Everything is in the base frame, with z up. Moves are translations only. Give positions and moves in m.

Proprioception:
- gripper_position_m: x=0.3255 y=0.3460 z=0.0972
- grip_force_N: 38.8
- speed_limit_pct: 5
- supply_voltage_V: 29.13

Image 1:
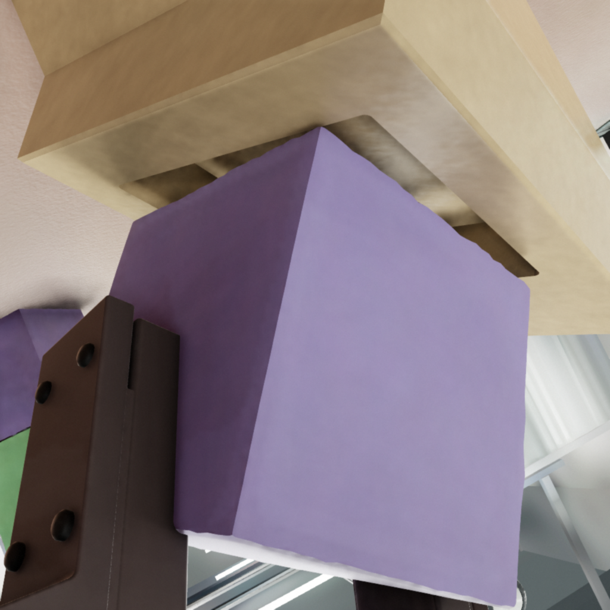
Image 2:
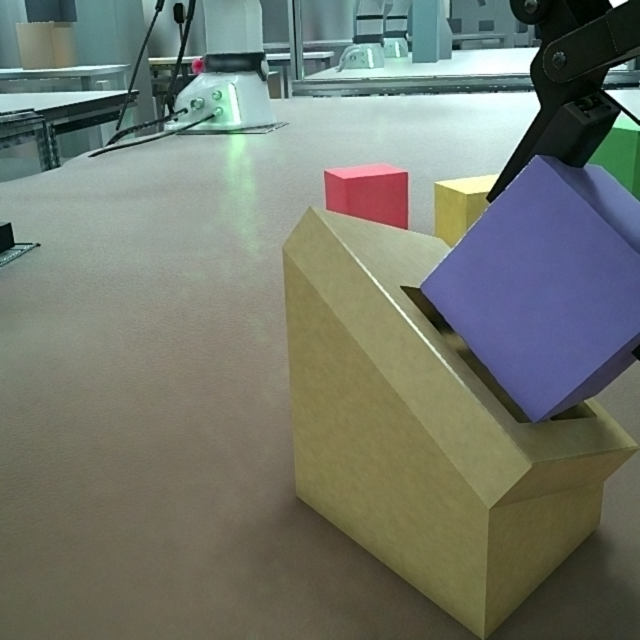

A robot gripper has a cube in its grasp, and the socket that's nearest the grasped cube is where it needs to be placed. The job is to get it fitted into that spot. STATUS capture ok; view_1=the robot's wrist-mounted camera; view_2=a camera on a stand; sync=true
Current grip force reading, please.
38.8 N
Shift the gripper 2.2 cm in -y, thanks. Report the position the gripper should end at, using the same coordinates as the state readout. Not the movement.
x=0.3255 y=0.3240 z=0.0972
